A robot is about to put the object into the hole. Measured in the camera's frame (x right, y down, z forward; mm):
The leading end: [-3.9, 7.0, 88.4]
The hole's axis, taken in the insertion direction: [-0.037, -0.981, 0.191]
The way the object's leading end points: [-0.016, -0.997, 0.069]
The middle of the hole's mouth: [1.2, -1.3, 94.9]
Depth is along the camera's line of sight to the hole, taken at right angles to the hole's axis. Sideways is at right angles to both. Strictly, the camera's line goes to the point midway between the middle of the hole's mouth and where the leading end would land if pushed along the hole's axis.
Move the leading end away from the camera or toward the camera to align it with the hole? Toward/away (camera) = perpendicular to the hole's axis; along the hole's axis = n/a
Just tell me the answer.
away

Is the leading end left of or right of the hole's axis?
left

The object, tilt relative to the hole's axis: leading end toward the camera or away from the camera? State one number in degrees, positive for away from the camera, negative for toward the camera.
-7

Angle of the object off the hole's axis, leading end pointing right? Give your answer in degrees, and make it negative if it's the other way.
+1
